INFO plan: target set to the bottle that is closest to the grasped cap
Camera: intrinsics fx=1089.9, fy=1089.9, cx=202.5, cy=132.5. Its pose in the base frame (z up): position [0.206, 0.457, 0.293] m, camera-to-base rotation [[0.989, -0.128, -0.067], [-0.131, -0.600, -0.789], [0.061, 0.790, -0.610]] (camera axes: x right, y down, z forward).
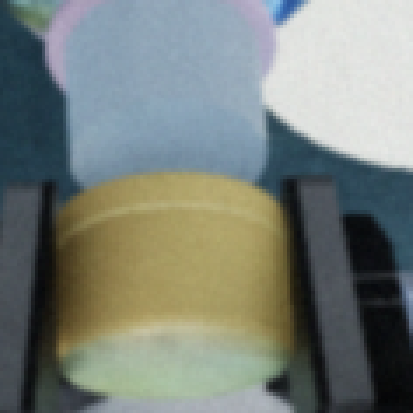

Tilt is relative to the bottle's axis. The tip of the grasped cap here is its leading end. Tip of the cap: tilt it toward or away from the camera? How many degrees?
Away, 8°
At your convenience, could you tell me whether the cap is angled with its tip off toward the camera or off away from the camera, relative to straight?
Toward
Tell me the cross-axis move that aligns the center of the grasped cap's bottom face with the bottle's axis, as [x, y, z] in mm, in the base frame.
[1.5, 9.1, 0.0]
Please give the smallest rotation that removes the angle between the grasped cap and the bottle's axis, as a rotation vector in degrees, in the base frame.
[-8, 2, 0]
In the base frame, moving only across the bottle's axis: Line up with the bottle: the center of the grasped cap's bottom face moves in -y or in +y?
+y
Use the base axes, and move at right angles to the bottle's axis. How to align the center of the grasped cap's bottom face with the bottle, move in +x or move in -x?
+x
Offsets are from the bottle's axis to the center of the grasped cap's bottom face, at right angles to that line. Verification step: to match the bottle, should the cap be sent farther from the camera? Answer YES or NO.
NO
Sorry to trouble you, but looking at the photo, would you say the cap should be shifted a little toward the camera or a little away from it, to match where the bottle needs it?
toward
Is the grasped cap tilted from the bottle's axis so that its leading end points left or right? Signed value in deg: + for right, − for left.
1
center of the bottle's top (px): (169, 160)
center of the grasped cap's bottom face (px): (170, 223)
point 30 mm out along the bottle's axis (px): (179, 362)
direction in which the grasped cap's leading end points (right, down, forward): [-0.05, -0.87, 0.50]
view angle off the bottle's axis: 54°
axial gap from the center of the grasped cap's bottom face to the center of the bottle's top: 0.42 cm
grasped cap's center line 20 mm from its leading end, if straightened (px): (176, 352)
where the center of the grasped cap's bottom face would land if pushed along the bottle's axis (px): (168, 198)
